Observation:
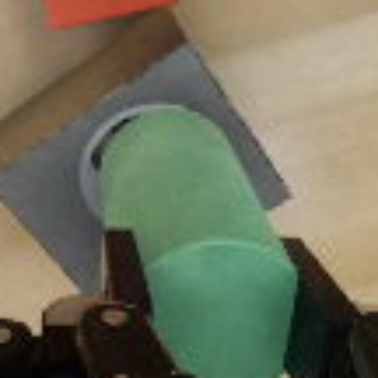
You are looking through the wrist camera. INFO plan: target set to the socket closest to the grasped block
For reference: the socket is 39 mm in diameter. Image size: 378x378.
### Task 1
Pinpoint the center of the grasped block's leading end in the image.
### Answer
(166, 170)
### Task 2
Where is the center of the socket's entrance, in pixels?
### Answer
(154, 174)
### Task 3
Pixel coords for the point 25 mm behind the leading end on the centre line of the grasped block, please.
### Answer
(178, 211)
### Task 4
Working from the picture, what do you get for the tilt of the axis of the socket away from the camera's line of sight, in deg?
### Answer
26.2
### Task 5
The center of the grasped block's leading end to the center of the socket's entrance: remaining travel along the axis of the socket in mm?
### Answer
3 mm
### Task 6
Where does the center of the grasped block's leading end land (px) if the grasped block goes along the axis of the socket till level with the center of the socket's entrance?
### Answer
(164, 165)
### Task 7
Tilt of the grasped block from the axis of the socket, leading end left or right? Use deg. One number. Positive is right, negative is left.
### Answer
0.4
